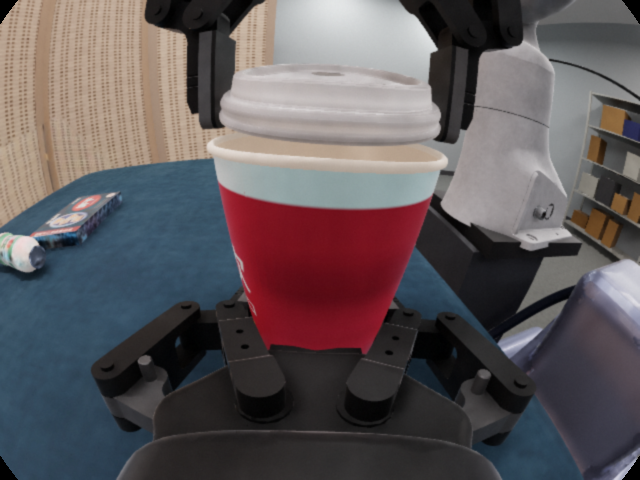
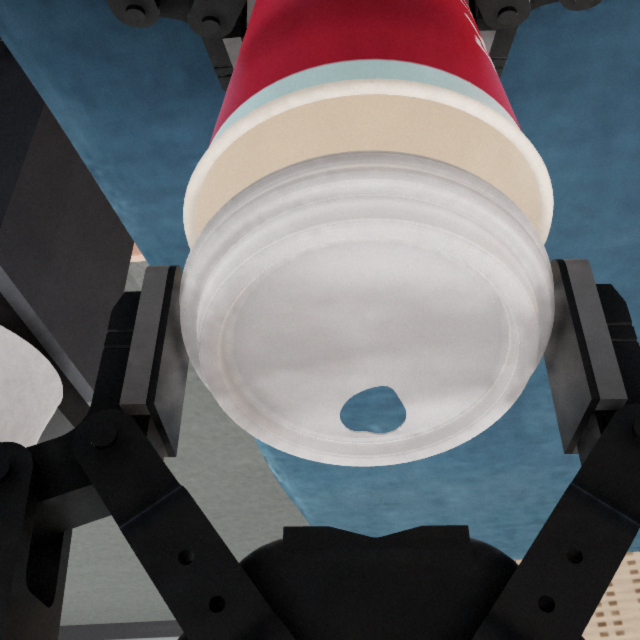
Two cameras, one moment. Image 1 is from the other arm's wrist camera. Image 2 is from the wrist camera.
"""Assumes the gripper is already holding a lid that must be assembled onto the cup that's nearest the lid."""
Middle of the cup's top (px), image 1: (328, 137)
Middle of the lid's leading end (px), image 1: (330, 107)
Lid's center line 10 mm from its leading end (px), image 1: (332, 82)
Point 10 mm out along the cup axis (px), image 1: (329, 108)
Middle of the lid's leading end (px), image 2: (364, 317)
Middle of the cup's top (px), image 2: (366, 238)
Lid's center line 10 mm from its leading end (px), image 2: (366, 347)
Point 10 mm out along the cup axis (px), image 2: (368, 274)
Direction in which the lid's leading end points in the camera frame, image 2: [0.01, -0.65, 0.76]
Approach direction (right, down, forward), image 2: [0.01, -0.81, 0.58]
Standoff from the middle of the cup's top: 11 mm
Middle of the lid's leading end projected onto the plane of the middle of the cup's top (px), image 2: (363, 280)
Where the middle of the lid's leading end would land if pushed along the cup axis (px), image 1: (329, 133)

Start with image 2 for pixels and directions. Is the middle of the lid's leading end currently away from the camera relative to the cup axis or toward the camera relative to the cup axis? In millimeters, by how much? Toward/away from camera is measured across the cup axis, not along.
Away, 14 mm

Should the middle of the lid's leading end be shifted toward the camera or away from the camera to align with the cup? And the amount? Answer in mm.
Toward, 14 mm

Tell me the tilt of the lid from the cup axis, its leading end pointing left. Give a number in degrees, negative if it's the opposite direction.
0.7

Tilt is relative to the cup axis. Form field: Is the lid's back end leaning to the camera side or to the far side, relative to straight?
The back end leans 13.3° to the camera side.

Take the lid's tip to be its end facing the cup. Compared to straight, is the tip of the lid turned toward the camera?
No
